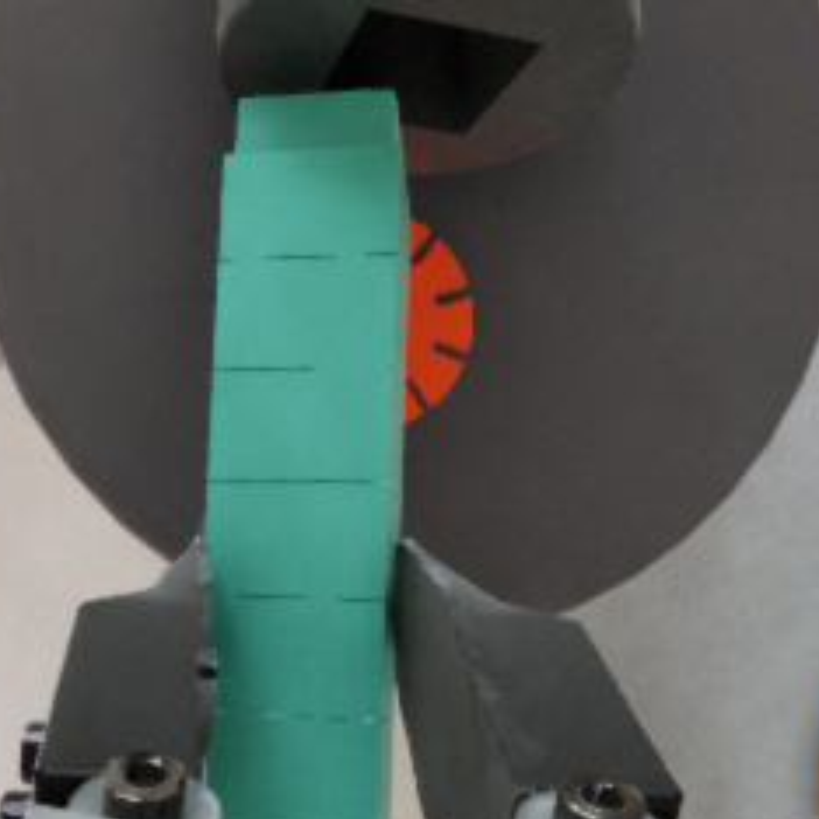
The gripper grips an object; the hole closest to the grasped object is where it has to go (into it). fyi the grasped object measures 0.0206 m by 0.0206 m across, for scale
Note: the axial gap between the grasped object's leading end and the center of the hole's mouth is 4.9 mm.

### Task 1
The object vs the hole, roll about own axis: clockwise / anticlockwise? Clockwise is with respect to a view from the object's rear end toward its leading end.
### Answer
anticlockwise

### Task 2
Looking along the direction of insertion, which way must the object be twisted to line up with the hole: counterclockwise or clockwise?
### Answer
clockwise

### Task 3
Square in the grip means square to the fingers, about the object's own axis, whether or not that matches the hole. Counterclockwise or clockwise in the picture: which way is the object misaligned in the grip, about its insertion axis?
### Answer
counterclockwise

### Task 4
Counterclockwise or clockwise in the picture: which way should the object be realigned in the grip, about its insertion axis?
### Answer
clockwise

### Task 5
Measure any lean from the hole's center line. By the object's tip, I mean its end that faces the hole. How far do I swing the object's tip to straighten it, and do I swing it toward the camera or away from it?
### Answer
1.7°, away from the camera

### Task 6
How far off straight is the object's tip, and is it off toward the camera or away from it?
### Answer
1.7°, toward the camera

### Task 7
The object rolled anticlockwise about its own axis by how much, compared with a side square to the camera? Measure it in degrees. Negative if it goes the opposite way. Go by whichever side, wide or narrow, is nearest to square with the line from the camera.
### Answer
+8.6

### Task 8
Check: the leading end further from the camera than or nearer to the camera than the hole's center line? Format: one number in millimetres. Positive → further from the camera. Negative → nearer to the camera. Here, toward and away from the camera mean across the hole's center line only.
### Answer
+3

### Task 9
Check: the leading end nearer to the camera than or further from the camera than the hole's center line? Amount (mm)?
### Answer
3 mm further

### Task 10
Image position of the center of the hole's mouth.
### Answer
[420, 77]

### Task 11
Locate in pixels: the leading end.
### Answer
[325, 130]

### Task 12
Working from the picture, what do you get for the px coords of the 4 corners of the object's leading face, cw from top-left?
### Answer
[237, 96], [395, 86], [404, 160], [265, 168]

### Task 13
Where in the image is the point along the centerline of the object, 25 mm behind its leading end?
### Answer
[317, 324]

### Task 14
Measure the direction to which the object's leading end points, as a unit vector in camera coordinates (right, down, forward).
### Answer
[0.05, -0.99, 0.10]

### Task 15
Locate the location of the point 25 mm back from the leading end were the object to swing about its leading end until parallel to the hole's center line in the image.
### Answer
[315, 322]

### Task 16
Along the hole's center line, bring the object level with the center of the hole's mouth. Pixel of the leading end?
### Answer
[327, 93]
